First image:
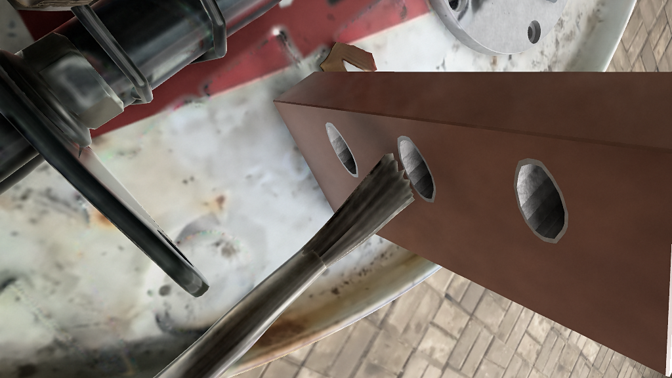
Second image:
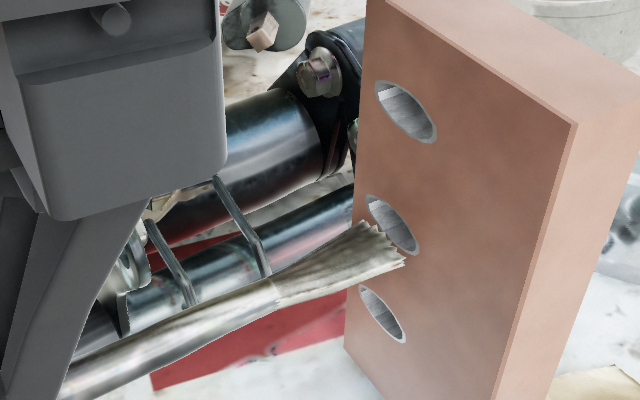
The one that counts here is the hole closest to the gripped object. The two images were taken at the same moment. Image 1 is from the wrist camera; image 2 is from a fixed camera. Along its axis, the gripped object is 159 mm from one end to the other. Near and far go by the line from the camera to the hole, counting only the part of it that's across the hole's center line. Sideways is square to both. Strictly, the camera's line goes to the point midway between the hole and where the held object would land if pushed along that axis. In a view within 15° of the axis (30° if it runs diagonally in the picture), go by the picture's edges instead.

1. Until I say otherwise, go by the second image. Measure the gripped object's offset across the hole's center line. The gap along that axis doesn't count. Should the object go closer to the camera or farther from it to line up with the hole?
Closer
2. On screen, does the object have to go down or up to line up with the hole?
Up
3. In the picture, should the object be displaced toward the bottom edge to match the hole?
No
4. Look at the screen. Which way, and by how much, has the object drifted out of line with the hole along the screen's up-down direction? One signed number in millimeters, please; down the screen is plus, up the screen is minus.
+3.3 mm
